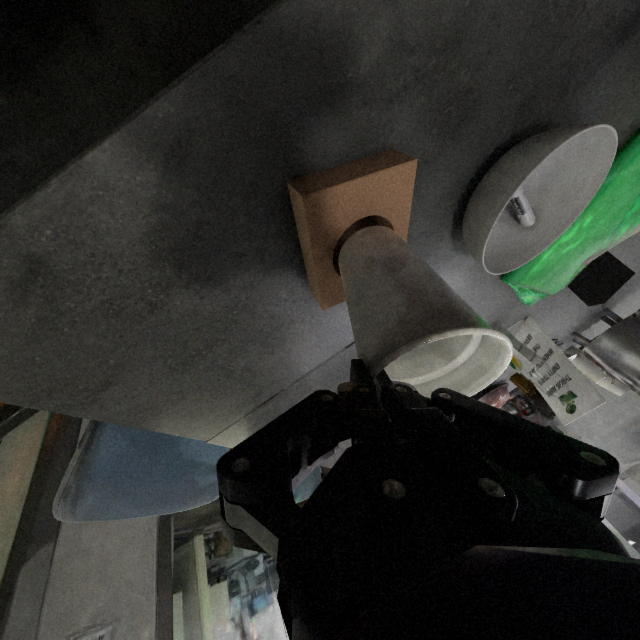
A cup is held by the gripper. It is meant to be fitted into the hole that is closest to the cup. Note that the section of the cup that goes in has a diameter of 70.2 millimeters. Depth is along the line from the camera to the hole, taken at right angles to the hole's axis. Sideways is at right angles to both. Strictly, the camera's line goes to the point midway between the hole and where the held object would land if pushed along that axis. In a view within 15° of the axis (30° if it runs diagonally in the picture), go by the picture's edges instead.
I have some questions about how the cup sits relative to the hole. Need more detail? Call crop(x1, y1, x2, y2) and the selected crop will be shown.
crop(290, 130, 620, 460)
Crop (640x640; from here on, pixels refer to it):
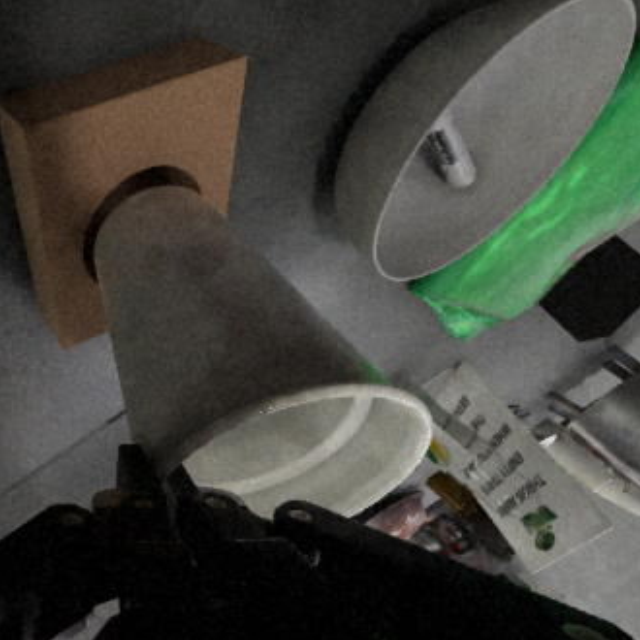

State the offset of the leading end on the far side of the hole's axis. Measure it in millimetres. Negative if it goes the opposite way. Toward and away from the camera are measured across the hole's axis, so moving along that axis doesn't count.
0

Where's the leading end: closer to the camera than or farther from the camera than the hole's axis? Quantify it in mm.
0 mm

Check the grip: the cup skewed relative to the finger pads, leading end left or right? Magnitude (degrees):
7 degrees left

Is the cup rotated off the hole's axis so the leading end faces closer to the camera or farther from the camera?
farther

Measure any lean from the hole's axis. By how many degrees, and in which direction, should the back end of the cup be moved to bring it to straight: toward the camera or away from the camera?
12°, away from the camera

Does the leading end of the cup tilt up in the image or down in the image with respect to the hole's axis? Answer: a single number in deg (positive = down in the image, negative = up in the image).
-11

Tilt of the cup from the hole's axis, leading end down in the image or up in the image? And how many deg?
11 degrees up
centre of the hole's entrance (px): [144, 234]
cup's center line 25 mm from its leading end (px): [168, 270]
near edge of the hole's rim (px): [105, 197]
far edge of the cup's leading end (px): [187, 277]
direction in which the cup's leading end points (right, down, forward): [-0.14, -0.70, 0.70]
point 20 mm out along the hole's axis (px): [164, 252]
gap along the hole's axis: 11 mm
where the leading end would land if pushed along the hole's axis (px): [143, 234]
